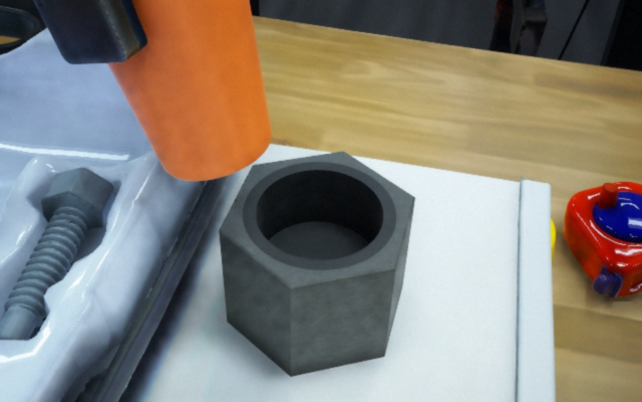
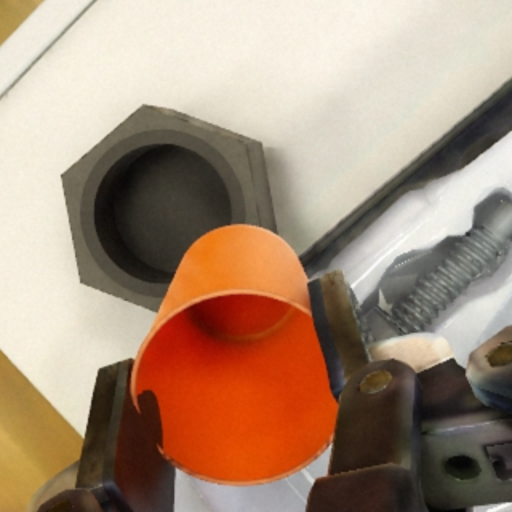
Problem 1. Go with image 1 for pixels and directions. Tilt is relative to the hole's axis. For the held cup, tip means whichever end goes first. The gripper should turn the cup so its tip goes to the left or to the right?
So the tip goes to the left.
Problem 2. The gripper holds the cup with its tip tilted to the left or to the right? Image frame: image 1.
The tip is tilted to the right.
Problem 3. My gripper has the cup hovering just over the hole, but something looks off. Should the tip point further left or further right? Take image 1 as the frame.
Further left.
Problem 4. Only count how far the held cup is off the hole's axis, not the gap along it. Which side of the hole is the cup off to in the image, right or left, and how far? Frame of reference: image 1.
Left, 27.3 mm
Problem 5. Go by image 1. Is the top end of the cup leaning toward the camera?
No
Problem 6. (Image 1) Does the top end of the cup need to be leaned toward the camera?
Yes
